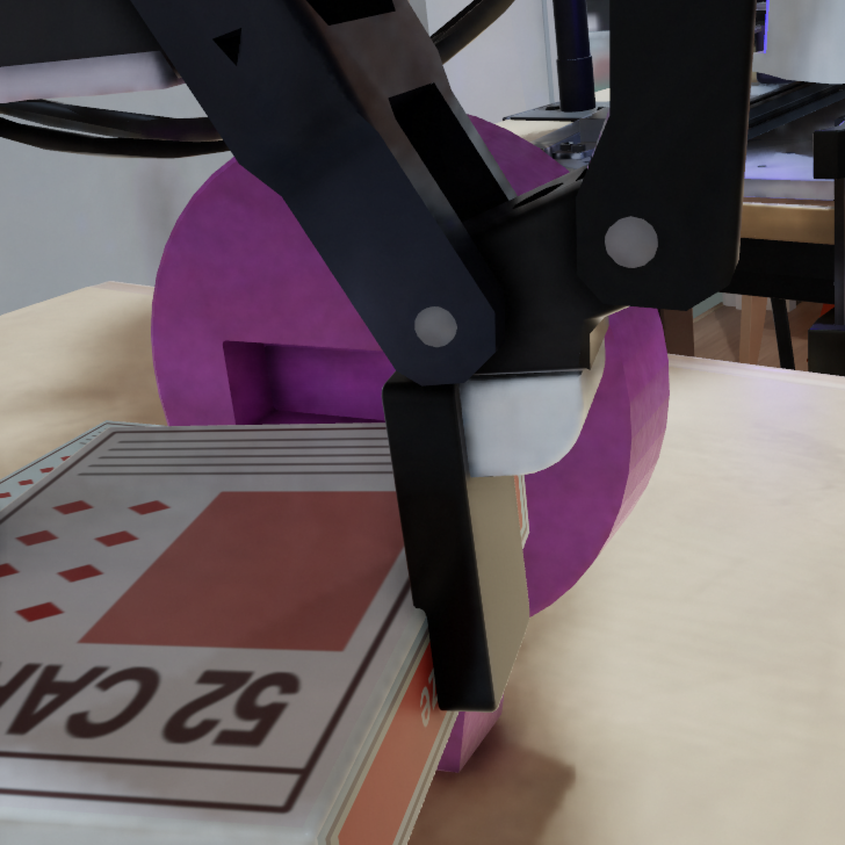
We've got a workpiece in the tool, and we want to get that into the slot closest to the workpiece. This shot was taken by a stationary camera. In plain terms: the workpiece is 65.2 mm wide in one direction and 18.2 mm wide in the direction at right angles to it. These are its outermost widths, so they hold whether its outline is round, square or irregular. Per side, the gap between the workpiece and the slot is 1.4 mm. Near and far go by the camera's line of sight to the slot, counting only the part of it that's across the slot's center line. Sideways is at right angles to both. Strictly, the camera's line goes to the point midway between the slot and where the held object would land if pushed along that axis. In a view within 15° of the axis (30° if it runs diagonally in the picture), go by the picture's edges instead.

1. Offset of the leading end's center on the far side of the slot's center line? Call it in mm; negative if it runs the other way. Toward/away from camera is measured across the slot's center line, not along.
-26.0
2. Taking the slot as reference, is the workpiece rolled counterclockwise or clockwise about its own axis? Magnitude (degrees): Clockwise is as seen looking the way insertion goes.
1° counterclockwise
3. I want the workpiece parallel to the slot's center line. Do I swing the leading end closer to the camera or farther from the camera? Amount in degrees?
11° closer
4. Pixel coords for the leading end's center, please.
[312, 478]
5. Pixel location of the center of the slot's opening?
[369, 399]
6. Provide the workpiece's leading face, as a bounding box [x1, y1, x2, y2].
[106, 418, 531, 534]
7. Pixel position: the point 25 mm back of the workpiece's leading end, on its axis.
[251, 554]
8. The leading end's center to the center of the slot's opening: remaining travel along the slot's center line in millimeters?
56.9 mm
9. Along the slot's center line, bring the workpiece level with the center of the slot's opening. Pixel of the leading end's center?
[473, 354]
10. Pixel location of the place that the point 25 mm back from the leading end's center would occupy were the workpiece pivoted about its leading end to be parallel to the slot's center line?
[214, 554]
